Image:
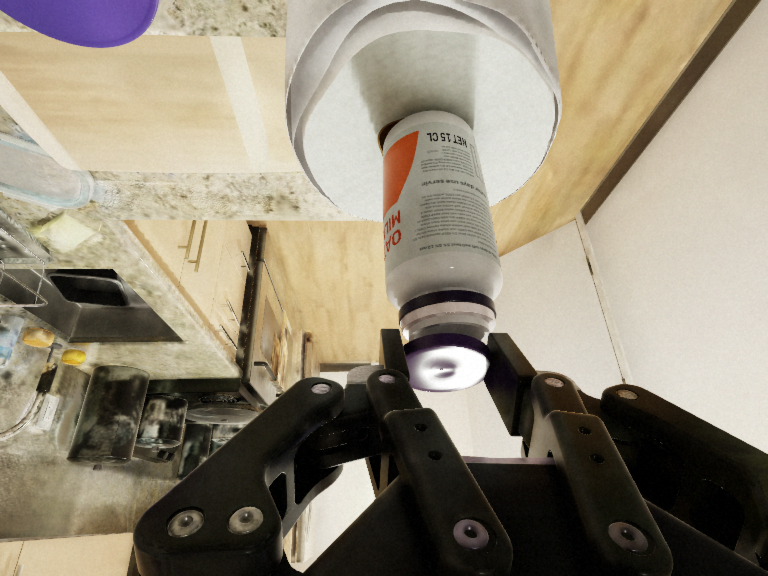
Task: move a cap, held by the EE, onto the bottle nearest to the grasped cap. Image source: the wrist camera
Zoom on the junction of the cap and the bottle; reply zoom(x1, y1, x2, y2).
zoom(360, 220, 540, 400)
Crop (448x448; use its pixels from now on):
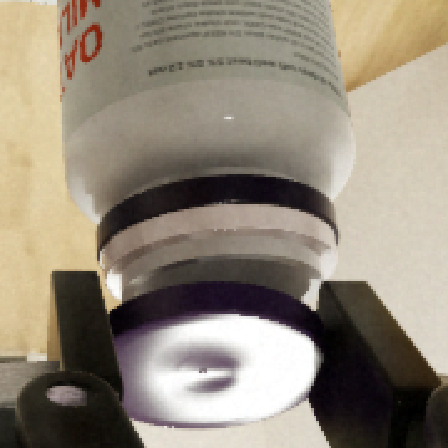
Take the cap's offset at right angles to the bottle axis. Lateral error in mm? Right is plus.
-4 mm
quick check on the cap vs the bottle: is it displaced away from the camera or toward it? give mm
away from the camera, 2 mm
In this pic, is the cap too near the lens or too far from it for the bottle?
Too far
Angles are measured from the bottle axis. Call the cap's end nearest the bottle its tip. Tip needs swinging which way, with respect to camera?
Toward the camera.
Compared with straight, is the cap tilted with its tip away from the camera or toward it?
It's tilted with its tip away from the camera.
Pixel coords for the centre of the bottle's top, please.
(221, 293)
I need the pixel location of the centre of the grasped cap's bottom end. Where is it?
(204, 347)
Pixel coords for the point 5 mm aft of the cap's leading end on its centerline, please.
(207, 376)
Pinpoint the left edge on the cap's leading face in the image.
(85, 357)
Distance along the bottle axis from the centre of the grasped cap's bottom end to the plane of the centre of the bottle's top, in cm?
0.8 cm
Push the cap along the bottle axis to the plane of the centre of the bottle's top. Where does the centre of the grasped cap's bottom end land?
(200, 300)
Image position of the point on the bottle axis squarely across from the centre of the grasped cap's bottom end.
(226, 341)
